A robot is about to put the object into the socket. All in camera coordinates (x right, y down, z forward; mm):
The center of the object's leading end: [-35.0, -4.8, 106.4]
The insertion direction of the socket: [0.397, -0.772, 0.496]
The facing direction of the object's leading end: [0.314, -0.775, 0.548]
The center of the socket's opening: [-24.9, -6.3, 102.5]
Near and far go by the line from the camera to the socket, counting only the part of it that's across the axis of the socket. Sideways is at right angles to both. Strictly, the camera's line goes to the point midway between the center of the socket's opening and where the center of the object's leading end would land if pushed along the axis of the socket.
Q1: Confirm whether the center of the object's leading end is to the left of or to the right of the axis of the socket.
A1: left

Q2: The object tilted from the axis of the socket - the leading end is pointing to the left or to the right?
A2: left

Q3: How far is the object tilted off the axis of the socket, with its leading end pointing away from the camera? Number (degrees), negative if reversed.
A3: 5

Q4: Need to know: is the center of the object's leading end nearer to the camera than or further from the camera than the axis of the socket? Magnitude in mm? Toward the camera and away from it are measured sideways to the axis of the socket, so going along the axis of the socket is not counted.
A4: 8.6 mm further
